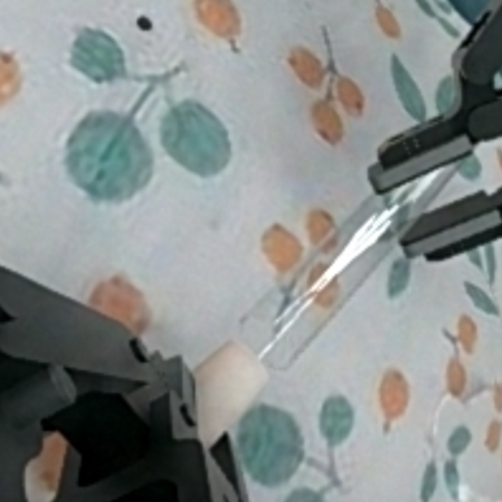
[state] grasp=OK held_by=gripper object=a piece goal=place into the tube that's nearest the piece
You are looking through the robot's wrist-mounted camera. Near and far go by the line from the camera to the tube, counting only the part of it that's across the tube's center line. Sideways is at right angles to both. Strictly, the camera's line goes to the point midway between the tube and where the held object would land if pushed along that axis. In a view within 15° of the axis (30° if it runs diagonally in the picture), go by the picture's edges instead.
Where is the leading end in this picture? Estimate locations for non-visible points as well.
(248, 360)
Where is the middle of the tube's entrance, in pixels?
(264, 342)
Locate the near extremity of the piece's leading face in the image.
(254, 353)
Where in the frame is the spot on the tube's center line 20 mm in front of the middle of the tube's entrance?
(219, 389)
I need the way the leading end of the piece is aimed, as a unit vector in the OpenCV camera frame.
[0.70, -0.66, 0.28]
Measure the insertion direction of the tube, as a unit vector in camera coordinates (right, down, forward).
[0.64, -0.60, 0.48]
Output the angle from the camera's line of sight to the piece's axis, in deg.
72
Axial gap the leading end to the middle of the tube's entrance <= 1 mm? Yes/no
No
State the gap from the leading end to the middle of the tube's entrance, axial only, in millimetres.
5.8
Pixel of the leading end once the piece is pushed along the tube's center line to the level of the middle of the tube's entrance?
(260, 347)
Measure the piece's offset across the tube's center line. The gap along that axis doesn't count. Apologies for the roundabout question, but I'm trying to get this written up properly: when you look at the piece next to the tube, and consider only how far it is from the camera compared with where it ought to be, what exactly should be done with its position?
Move it closer to the camera
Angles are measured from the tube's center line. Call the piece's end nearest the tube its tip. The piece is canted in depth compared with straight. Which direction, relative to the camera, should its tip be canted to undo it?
Away from the camera
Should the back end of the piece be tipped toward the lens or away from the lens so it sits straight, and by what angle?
Toward the lens, 12°
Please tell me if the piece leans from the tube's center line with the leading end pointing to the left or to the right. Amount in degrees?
1 deg right
